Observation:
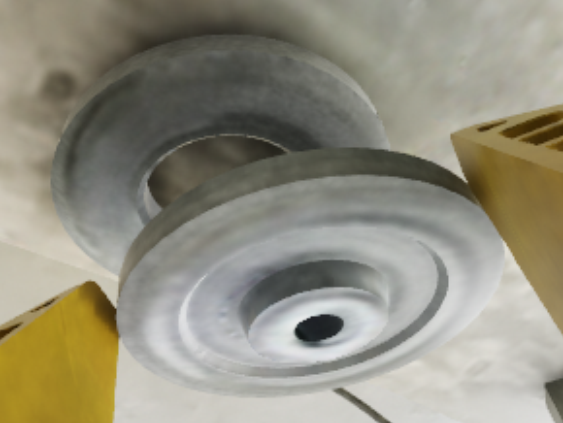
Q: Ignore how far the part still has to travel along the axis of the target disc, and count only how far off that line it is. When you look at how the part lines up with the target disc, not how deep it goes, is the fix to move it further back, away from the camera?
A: No
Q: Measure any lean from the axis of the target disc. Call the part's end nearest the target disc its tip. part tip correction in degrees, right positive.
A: 2
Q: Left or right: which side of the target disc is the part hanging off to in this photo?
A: right
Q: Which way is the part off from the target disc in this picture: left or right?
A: right
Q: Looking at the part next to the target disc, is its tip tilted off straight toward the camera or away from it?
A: Its tip is tilted off toward the camera.
